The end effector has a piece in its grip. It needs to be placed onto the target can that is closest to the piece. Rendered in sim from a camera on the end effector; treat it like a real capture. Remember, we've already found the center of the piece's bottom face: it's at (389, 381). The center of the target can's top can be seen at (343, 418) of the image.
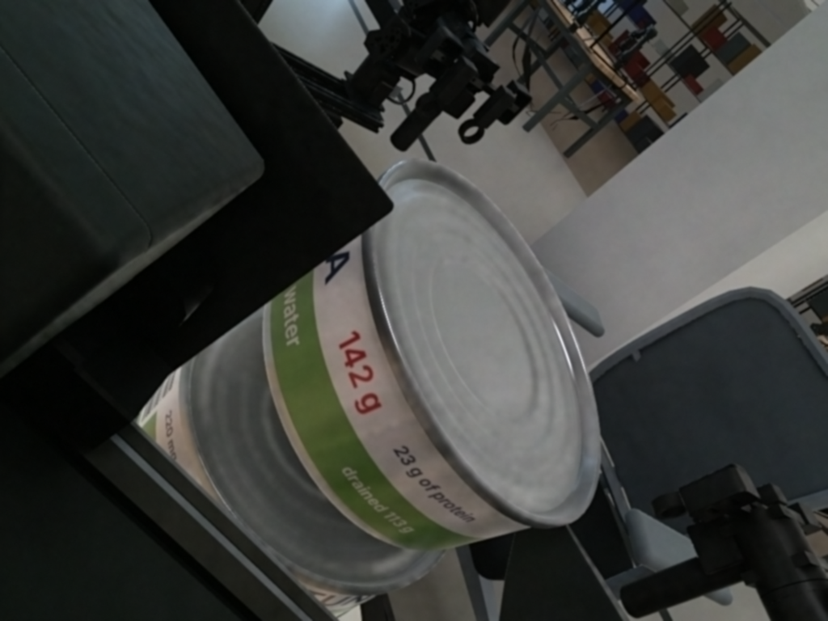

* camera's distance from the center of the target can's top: 16.1 cm
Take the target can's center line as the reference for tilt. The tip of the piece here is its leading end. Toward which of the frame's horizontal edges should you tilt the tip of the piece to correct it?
Toward the bottom edge
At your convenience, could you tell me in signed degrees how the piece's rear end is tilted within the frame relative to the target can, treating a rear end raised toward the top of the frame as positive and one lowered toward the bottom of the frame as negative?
-11°
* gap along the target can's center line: 15.8 mm
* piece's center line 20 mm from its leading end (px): (451, 351)
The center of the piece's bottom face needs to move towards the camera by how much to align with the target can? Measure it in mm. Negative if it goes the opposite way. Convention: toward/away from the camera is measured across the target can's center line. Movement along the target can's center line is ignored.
4.4
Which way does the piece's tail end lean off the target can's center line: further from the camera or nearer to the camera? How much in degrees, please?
0°
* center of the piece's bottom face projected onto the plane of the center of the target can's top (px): (351, 411)
